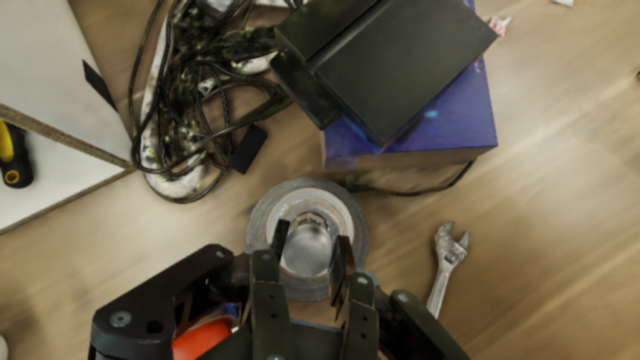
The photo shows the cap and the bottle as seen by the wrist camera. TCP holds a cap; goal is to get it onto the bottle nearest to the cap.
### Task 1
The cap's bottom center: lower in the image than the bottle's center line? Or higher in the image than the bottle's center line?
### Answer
lower
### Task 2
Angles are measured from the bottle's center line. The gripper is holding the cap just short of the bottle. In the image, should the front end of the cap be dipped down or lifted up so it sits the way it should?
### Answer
down
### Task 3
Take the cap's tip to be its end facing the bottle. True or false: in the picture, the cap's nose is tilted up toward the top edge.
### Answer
True
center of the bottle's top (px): (308, 231)
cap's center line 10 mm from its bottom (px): (308, 254)
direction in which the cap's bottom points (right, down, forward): [-0.03, -0.27, 0.96]
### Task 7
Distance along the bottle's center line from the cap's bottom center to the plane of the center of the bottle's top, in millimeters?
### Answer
Can't tell exactly when looking along the axis: probably 0 to 21 mm. A side view would help.
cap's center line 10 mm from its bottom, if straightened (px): (308, 245)
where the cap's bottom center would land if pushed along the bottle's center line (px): (308, 245)
